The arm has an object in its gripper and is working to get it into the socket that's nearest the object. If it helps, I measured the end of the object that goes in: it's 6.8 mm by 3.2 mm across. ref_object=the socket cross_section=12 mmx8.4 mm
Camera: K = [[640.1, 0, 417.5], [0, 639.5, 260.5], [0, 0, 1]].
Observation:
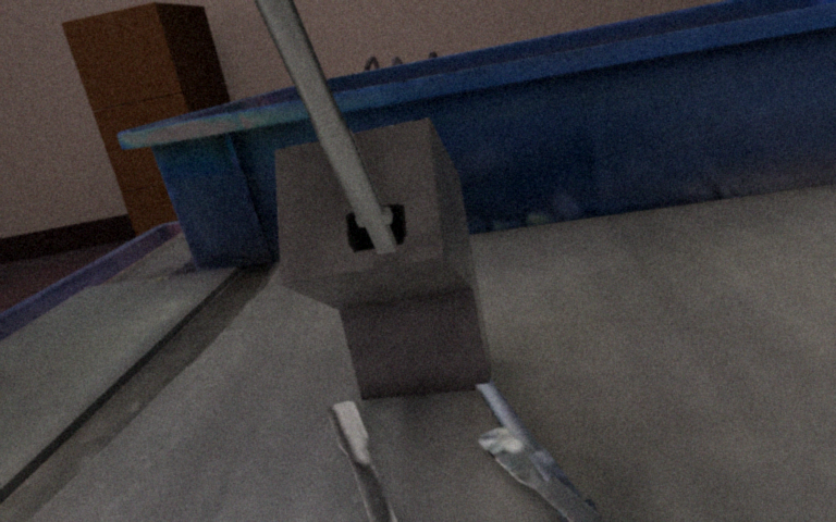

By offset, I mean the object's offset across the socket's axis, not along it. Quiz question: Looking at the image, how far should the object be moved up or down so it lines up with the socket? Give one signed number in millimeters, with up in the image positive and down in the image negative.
+5.5 mm
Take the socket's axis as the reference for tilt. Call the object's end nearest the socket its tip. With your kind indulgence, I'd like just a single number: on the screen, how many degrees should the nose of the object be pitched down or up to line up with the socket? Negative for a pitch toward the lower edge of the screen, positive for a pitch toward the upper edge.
+24°
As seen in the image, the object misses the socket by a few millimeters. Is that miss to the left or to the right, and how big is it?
To the right, 3.4 mm
